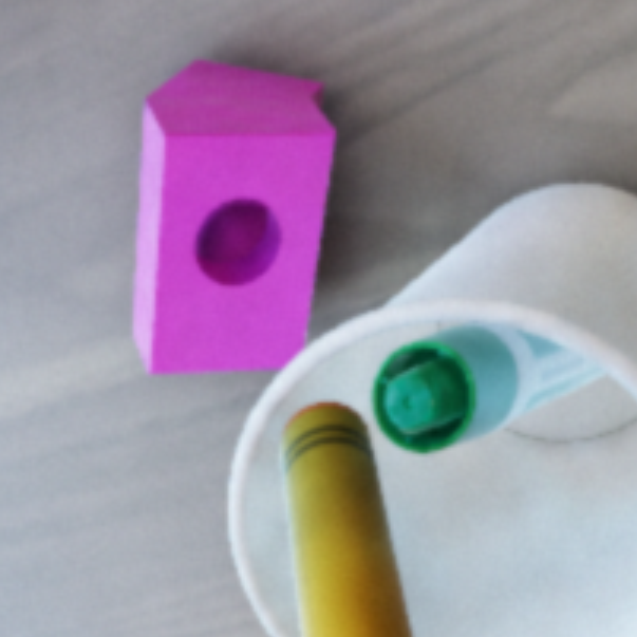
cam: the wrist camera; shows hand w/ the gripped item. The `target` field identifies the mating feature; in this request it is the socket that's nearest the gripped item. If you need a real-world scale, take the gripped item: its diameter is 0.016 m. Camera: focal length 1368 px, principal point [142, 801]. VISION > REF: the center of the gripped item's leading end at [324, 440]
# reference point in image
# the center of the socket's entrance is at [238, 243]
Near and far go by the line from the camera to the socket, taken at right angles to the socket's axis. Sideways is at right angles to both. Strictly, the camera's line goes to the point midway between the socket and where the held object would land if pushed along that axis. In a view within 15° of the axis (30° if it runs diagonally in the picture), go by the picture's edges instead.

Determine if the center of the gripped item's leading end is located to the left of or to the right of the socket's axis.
left
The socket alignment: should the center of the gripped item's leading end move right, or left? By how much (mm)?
3.0 mm right
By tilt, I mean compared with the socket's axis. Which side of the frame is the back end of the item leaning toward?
Left
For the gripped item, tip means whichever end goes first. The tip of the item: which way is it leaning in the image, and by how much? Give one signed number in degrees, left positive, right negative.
-9°
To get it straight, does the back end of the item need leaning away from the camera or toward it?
Away from the camera
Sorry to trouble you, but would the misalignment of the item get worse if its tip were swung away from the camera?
Yes
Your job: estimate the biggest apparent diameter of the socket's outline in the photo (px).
93
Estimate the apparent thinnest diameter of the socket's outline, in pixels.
81
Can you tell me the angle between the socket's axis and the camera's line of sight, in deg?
27
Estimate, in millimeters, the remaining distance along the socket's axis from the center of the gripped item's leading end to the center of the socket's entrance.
80.5 mm
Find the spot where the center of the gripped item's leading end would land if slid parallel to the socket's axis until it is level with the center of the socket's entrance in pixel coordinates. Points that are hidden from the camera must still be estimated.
[224, 247]
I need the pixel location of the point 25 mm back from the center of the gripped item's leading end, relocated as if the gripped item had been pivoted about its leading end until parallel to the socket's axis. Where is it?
[365, 520]
